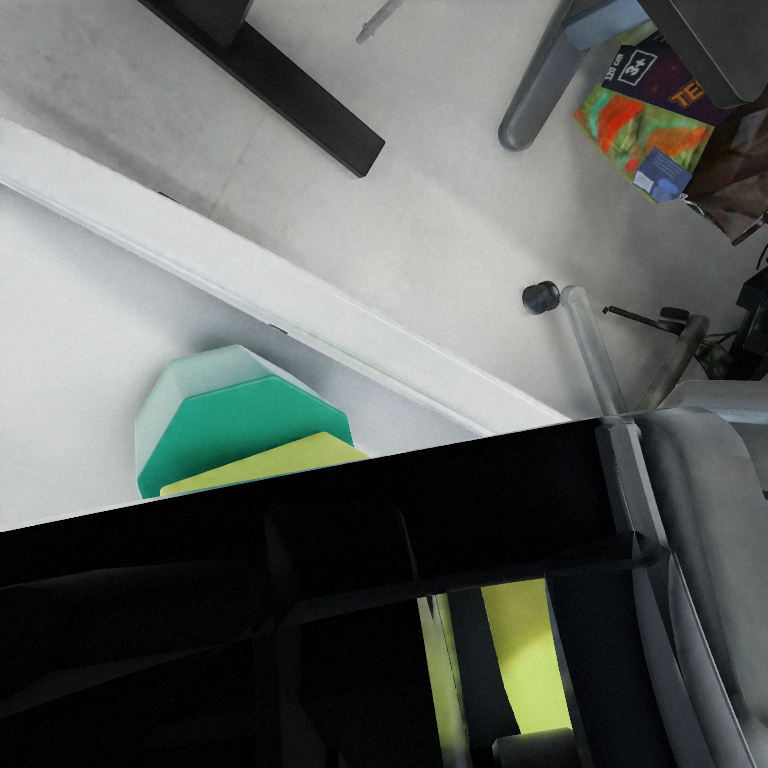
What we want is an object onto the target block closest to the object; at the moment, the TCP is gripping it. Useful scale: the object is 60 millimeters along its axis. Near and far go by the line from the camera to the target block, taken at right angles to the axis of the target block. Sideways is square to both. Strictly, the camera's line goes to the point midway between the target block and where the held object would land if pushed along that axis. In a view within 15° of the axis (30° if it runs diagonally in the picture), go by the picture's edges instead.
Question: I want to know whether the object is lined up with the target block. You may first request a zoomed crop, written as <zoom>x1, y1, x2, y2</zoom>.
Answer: <zoom>40, 280, 510, 750</zoom>
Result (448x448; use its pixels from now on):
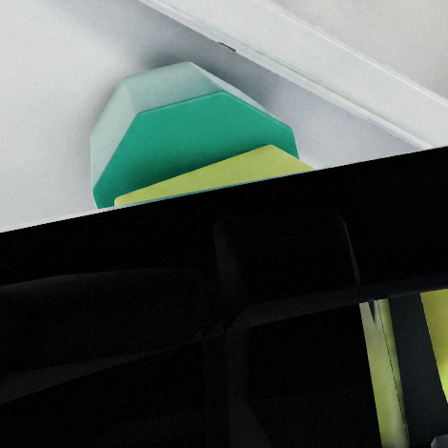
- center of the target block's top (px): (208, 199)
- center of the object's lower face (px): (214, 242)
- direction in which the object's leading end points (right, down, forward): [-0.52, -0.17, 0.83]
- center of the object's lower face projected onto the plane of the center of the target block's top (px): (211, 236)
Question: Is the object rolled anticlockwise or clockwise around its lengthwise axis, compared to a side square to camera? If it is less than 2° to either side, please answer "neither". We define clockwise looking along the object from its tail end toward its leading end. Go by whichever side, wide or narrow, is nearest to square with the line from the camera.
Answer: clockwise
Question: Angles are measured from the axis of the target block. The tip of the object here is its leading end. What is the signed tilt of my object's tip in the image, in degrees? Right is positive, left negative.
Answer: -8°
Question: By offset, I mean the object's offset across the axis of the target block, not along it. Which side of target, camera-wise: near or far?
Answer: Far.
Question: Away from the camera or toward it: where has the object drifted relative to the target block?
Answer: Away from it
